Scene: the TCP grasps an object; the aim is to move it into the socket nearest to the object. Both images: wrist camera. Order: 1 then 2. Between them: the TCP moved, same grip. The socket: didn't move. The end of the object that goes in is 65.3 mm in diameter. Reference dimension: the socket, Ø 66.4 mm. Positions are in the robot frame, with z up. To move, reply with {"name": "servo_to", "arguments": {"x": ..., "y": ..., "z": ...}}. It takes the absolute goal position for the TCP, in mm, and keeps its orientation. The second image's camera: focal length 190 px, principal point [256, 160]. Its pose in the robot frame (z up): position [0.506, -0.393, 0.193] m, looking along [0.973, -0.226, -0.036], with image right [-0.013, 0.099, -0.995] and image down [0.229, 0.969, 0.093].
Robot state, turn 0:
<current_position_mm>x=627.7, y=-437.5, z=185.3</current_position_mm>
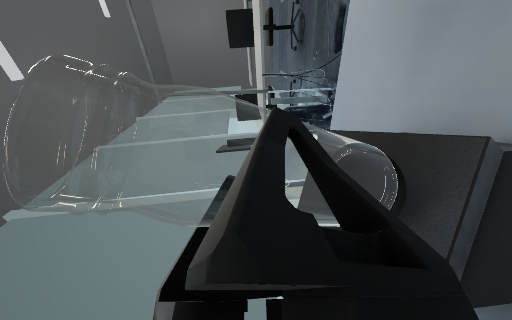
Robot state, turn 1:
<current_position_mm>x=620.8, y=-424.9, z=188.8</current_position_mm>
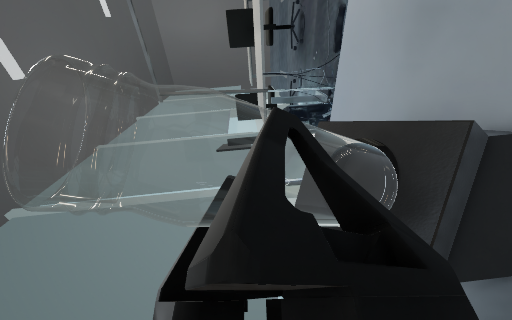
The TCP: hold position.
{"name": "servo_to", "arguments": {"x": 620.8, "y": -424.9, "z": 188.8}}
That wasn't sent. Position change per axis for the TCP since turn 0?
x=-6.9, y=12.6, z=3.5
